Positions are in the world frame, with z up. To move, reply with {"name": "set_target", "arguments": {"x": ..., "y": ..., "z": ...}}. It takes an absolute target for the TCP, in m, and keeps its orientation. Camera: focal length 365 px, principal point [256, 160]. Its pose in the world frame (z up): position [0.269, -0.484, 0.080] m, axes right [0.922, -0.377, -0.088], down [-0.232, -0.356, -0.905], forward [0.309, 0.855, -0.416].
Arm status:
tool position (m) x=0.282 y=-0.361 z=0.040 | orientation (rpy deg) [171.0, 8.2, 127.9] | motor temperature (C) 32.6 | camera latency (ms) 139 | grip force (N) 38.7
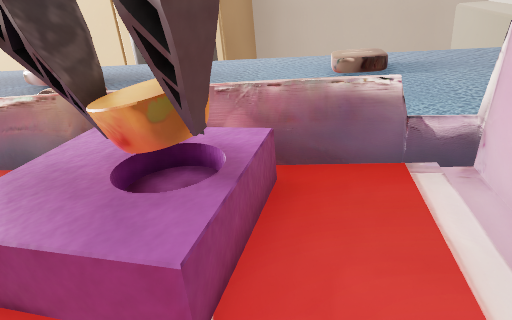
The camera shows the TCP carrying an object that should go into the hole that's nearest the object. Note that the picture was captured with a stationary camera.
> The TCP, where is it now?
x=0.282 y=-0.361 z=0.040

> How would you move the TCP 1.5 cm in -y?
{"name": "set_target", "arguments": {"x": 0.282, "y": -0.376, "z": 0.040}}

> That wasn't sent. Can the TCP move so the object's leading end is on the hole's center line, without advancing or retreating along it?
{"name": "set_target", "arguments": {"x": 0.281, "y": -0.365, "z": 0.040}}
